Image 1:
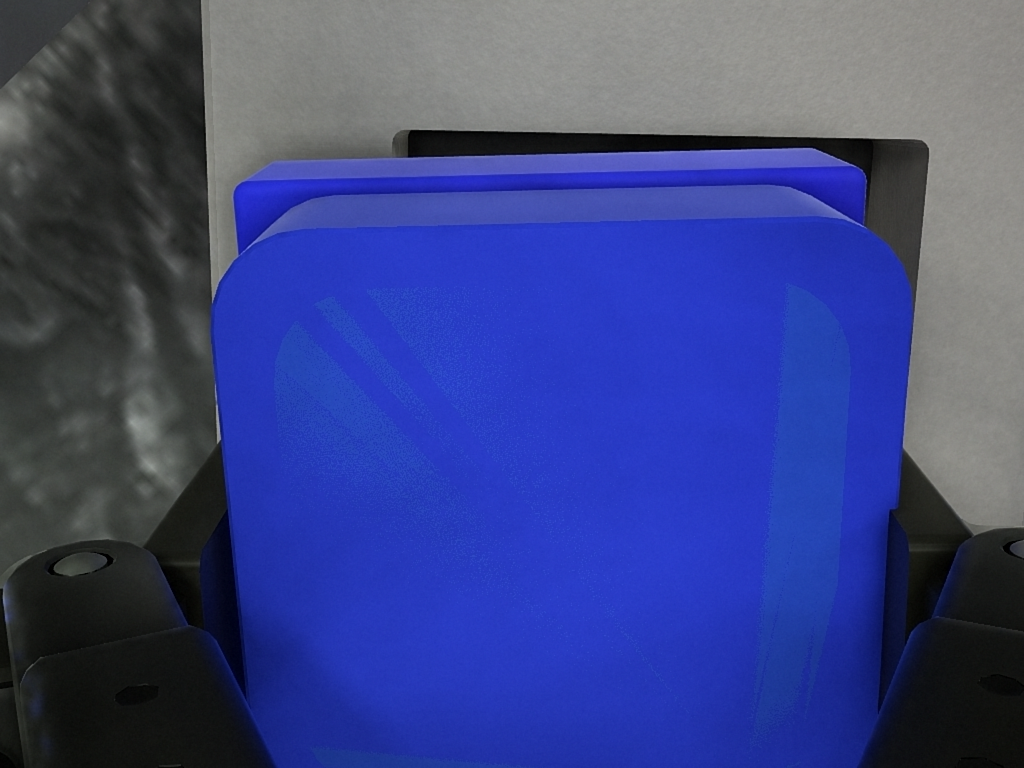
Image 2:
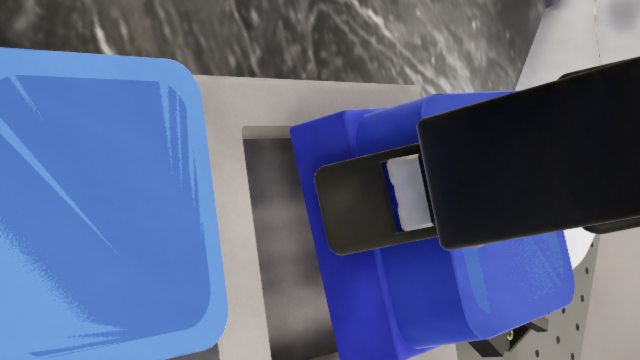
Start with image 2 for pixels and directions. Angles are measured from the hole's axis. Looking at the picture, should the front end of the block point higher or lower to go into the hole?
higher
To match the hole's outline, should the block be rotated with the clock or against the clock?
with
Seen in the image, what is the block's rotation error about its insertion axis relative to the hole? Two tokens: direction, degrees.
anticlockwise 2.4
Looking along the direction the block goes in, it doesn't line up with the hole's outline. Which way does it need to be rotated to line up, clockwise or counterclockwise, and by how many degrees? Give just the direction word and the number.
clockwise 2.4
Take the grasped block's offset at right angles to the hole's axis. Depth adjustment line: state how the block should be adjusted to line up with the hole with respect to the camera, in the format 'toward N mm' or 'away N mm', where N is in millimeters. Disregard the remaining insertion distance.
toward 13.1 mm
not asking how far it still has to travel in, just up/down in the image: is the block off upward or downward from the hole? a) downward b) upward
b
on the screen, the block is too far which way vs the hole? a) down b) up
b
